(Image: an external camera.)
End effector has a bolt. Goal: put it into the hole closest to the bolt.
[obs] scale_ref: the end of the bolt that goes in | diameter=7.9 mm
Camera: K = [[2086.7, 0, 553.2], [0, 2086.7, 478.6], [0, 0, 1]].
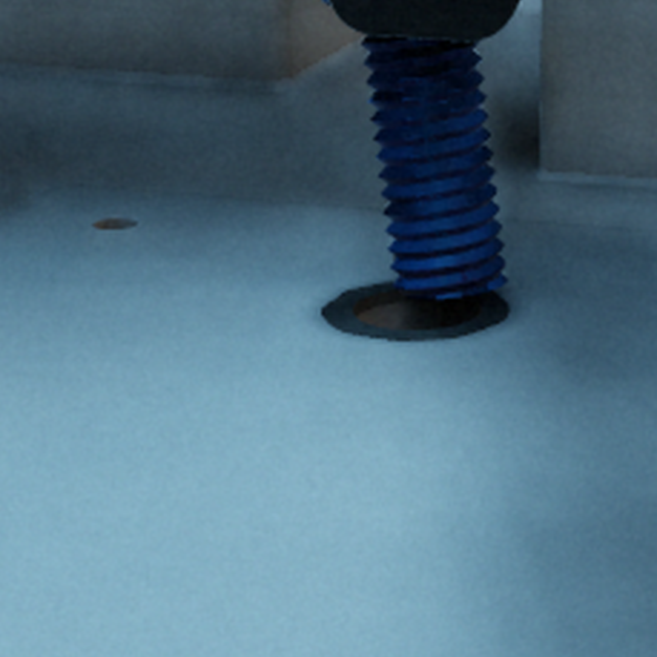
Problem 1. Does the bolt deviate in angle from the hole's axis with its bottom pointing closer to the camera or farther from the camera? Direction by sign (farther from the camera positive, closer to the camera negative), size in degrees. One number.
-6
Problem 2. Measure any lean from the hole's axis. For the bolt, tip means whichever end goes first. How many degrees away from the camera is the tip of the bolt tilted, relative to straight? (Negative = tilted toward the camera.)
-6°
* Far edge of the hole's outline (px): (417, 289)
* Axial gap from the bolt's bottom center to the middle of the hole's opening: 0.8 mm
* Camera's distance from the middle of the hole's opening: 14.3 cm
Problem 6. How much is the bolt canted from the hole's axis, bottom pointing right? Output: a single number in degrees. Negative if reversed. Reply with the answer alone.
6
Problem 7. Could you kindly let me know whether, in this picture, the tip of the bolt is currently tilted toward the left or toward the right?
The tip is tilted toward the right.
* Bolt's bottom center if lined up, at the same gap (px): (416, 297)
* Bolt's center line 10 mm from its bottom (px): (433, 143)
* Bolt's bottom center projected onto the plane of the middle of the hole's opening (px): (451, 298)
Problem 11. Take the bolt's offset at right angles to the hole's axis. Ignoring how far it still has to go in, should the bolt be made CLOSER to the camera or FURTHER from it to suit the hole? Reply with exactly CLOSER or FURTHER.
CLOSER
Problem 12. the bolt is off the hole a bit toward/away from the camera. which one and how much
away, 2.3 mm
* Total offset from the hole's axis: 3.3 mm
